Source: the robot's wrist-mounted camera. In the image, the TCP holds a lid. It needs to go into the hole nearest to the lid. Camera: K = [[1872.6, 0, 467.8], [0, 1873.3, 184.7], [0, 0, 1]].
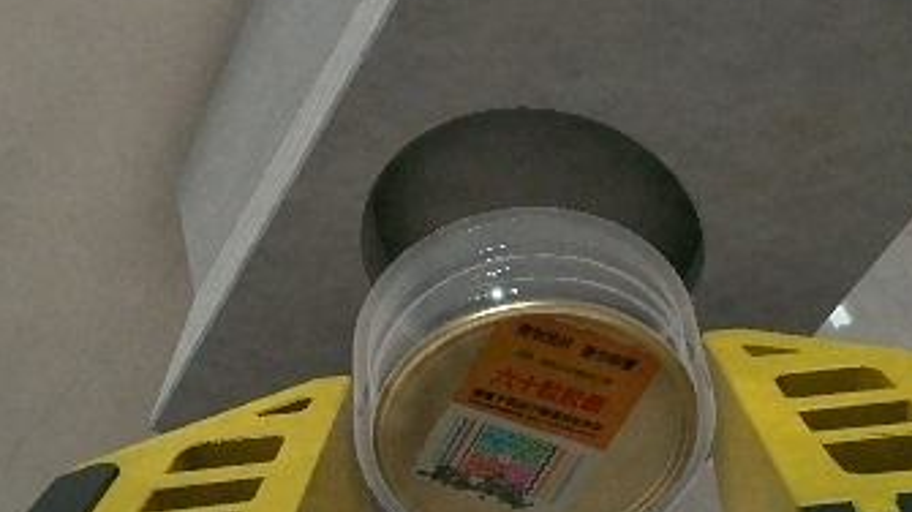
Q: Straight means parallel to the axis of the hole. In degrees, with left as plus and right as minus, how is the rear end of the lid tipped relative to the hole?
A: -9.5°

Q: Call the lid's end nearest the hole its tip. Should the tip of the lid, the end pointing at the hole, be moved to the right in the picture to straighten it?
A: Yes

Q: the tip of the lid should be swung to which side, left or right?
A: right

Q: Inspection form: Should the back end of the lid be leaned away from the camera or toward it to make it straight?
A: The back end should be leaned 2.7° away from the camera.

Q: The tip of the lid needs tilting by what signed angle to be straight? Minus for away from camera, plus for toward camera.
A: +2.7°

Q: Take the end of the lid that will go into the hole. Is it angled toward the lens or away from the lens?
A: Away from the lens

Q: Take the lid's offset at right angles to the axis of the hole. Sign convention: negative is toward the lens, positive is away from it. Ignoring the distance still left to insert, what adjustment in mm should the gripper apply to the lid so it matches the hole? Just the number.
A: 2.9

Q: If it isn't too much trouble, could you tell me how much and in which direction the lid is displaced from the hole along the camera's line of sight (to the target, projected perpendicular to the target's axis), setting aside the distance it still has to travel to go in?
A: 2.9 mm toward the camera

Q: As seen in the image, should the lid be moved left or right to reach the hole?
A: Left

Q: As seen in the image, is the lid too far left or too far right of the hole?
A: Too far right
